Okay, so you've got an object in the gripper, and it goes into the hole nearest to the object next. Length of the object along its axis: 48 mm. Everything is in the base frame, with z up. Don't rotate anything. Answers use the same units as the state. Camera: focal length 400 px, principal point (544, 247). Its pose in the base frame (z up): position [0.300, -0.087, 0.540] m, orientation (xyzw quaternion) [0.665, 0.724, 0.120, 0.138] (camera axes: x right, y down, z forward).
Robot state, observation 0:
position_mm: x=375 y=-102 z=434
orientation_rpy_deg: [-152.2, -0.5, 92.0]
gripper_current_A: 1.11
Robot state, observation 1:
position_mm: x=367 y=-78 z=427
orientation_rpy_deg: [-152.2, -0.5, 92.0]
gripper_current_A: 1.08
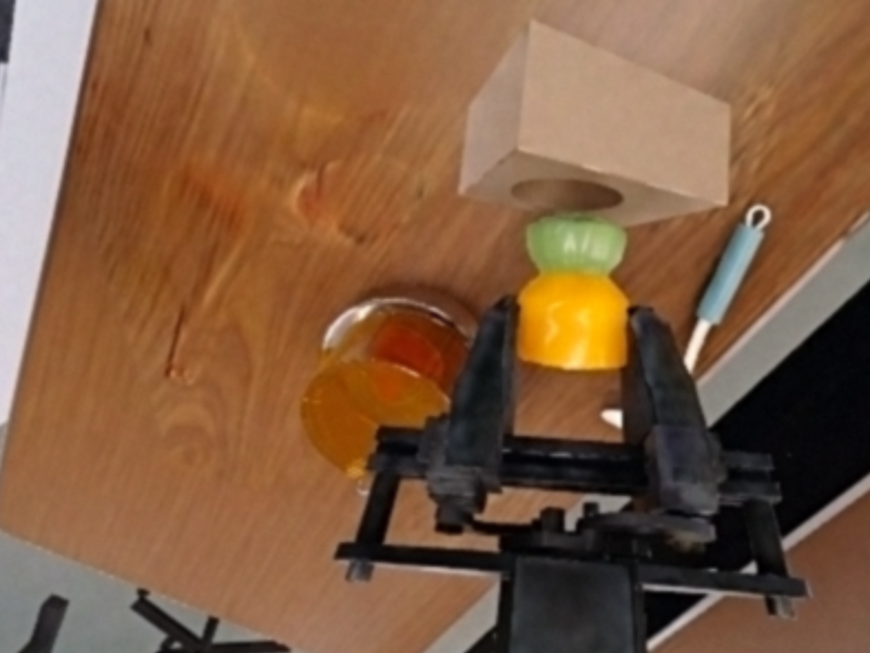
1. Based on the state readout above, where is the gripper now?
x=367 y=-78 z=427
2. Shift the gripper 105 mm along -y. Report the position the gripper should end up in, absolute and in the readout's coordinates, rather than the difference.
x=367 y=-183 z=427
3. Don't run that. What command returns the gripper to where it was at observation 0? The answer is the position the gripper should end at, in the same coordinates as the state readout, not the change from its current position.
x=375 y=-102 z=434
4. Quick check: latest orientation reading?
[-152.2, -0.5, 92.0]
